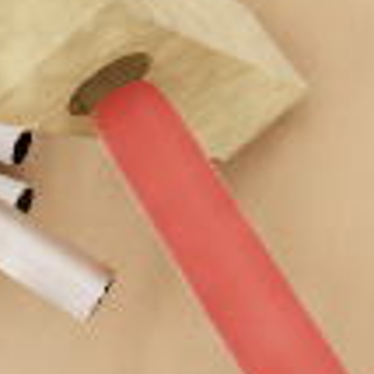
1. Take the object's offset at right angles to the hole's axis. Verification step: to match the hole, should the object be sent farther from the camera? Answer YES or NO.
NO
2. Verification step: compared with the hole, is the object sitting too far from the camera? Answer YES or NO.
YES
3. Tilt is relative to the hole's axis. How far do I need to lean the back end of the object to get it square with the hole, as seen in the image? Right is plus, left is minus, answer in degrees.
4°
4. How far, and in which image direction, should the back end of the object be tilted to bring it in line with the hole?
4° to the right
